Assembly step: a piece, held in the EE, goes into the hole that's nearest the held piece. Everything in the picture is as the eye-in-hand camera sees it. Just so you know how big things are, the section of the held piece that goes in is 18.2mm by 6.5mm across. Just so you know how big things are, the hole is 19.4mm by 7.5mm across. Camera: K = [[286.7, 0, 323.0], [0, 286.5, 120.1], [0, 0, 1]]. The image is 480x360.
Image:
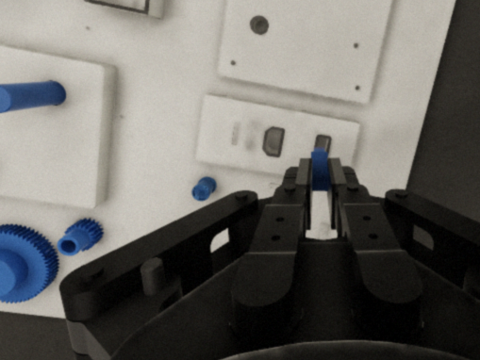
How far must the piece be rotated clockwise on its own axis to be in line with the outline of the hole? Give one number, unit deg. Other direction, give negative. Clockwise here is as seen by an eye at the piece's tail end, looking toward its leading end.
11

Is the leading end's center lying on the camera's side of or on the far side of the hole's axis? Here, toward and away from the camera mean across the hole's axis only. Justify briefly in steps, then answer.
Leading end at (319, 160), hole at (321, 150)
Gap along the axis ≈ 40.3 mm
Pushed straight in, it lands at (316, 143)
Its miss has a component of 7.4 px towards the camera
Scale that way ≈ 1.28 px/mm
Offset = 7.4 / 1.28 = 5.8 mm
Answer: camera's side

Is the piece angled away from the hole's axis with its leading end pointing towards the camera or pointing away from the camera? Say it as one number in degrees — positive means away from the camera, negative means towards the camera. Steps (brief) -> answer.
If it were straight, the piece would be seen about 19° from end-on
It's seen about 26° from end-on
Its tail end leans 26 - 19 = 7° away from the camera, so its leading end points towards the camera
Answer: -7

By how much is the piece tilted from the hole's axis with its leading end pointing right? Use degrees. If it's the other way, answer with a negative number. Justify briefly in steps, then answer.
Leading end at (319, 160)
20 mm back along its center line: (319, 176)
If it were straight, that would be at (320, 172)
The difference has a component of 1.6 px left
At about 1.83 px/mm, that's 1.6 / 1.83 = 0.9 mm
Its tail end leans asin(0.9 / 20) = 3° that way, so its leading end points right
Answer: 3

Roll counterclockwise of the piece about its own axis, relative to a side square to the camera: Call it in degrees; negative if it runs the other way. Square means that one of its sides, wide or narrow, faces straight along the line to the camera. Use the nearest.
-2

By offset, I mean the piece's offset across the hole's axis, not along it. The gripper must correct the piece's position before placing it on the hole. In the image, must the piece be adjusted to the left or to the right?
To the right

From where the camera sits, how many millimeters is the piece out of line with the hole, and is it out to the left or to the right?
2.6 mm, to the left
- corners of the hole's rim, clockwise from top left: (319, 137), (328, 138), (323, 163), (314, 161)
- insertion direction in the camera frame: [-0.06, -0.18, 0.98]
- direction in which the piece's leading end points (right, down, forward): [-0.03, -0.31, 0.95]
